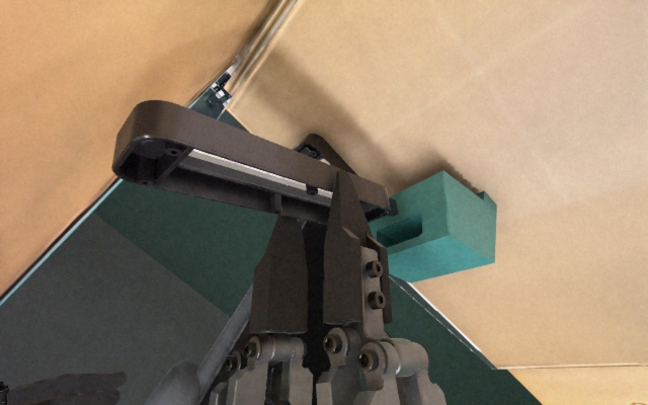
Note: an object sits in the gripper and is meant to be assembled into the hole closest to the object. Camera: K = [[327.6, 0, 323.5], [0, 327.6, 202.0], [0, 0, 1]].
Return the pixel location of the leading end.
[379, 214]
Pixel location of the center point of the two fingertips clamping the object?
[312, 184]
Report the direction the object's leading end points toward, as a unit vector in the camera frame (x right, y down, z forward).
[0.71, 0.20, 0.68]
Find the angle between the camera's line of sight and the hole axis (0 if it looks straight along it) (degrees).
48°
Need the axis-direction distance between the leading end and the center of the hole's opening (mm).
14.7 mm
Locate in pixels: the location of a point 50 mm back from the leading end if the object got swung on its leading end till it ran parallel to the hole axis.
[304, 172]
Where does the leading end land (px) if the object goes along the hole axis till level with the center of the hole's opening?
[397, 224]
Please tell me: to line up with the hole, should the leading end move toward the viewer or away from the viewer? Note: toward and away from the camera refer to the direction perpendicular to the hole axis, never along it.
toward
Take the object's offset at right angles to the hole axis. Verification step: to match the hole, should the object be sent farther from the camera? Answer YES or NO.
NO
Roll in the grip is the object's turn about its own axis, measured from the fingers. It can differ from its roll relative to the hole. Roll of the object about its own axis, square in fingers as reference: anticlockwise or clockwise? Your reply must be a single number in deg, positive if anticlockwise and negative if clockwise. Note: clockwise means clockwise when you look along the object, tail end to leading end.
1
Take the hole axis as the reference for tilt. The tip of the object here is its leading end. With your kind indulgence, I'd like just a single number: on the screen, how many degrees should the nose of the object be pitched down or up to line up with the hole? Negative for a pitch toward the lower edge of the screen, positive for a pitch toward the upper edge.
-8°
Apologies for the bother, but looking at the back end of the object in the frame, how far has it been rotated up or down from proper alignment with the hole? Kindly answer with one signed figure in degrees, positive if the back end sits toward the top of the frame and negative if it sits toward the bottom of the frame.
-8°
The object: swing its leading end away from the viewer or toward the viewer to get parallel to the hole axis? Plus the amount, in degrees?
toward, 15°
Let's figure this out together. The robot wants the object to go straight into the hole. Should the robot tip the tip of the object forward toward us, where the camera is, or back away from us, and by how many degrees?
Forward toward us, 15 degrees.
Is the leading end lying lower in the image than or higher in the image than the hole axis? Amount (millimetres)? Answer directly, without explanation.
higher, 3.7 mm
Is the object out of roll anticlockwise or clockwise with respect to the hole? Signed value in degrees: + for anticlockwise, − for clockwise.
1
